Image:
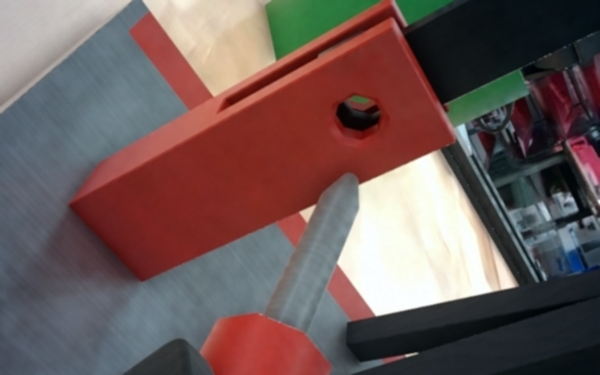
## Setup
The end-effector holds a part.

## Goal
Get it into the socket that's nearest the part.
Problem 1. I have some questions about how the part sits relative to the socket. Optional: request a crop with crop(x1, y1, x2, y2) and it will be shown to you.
crop(160, 40, 460, 340)
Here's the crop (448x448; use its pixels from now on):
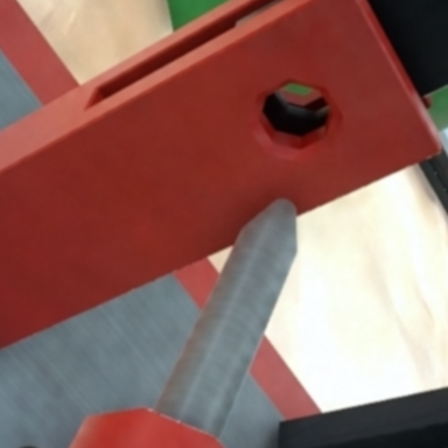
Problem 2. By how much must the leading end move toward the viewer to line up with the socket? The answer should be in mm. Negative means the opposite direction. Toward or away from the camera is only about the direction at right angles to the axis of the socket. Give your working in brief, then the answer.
Leading end at (284, 206), socket at (295, 121)
Gap along the axis ≈ 8.2 mm
Pushed straight in, it lands at (288, 167)
Its miss has a component of 45.9 px away from the viewer
Scale that way ≈ 8.02 px/mm
Offset = 45.9 / 8.02 = 5.7 mm
Answer: 5.7
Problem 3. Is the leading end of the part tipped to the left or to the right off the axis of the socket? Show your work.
Leading end at (284, 206)
20 mm back along its center line: (221, 346)
If it were straight, that would be at (274, 333)
The difference has a component of 52.3 px to the left
At about 11.52 px/mm, that's 52.3 / 11.52 = 4.5 mm
Its back end leans asin(4.5 / 20) = 13° that way, so its leading end points to the right
Answer: right
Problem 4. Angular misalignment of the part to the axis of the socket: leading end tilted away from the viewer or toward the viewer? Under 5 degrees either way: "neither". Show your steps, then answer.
Leading end at (284, 206)
20 mm back along its center line: (221, 346)
If it were straight, that would be at (274, 333)
The difference has a component of 23.6 px away from the viewer
At about 8.7 px/mm, that's 23.6 / 8.7 = 2.7 mm
Its back end leans asin(2.7 / 20) = 8° that way, so its leading end points toward the viewer
Answer: toward
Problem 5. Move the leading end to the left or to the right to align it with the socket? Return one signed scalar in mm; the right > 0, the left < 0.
0.4
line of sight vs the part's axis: 43 degrees
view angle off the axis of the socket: 27 degrees
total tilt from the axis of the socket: 15 degrees
